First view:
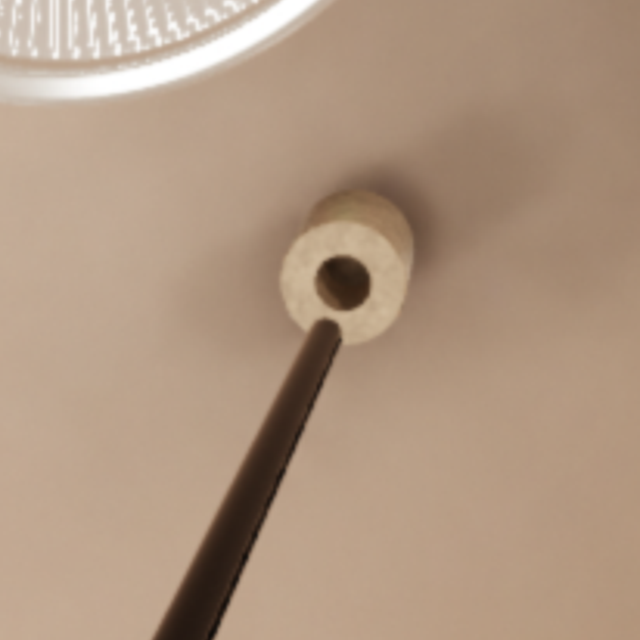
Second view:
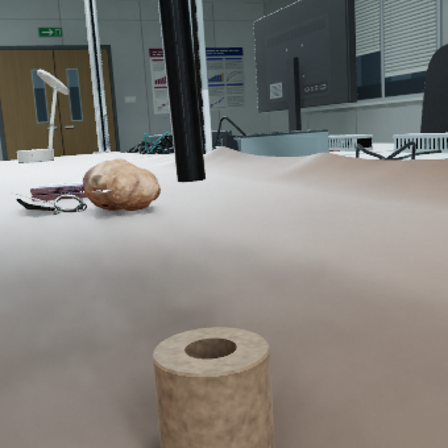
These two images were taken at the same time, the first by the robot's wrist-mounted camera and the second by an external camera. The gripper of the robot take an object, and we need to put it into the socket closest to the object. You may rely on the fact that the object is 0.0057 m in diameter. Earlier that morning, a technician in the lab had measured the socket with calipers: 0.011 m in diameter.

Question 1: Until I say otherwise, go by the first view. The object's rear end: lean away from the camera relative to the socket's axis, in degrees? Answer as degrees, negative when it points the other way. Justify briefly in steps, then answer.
Leading end at [326, 334]
50 mm back along its center line: [275, 442]
If it were straight, that would be at [286, 451]
The difference has a component of 4.8 px closer to the camera
At about 6.97 px/mm, that's 4.8 / 6.97 = 0.7 mm
Its rear end leans asin(0.7 / 50) = 1° that way, so its leading end points farther from the camera
=> -1

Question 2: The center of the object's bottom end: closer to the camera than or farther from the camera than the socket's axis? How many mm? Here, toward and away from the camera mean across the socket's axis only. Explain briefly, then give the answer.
The first view: leading end at [326, 334], socket at [342, 283]
The second view: leading end at [191, 180], socket at [210, 348]
Let g be the gap along the axis, d the offset away from the first view's camera, and s the offset to the right in the first view
s ≈ 0.1 mm
In the first view it looks 9.0 mm out along the axis: 0.3 g + 0.95 d = 9.0
In the second view it looks 33.1 mm out along the axis: 0.92 g - 0.18 d + 0.34 s = 33.1
Solving: g = 35.6 mm, d = -1.8 mm
=> Closer, 1.8 mm

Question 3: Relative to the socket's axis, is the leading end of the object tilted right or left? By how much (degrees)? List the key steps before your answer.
Leading end at [326, 334]
50 mm back along its center line: [275, 442]
If it were straight, that would be at [286, 451]
The difference has a component of 13.0 px left
At about 7.26 px/mm, that's 13.0 / 7.26 = 1.8 mm
Its rear end leans asin(1.8 / 50) = 2° that way, so its leading end points right
=> Right, 2 degrees

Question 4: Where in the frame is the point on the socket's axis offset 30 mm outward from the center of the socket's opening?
[325, 333]

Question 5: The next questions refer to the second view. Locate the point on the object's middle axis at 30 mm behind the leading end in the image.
[175, 26]

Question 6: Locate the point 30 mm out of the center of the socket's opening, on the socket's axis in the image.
[200, 207]

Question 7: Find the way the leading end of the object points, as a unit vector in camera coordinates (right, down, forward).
[0.10, 0.98, 0.17]

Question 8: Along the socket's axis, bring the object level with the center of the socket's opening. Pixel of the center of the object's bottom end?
[203, 346]

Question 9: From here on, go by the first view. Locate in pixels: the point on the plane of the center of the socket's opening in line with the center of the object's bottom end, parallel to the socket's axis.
[346, 275]

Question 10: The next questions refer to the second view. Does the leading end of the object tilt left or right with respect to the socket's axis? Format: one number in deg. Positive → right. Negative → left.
2

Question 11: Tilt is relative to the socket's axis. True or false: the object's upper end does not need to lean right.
false
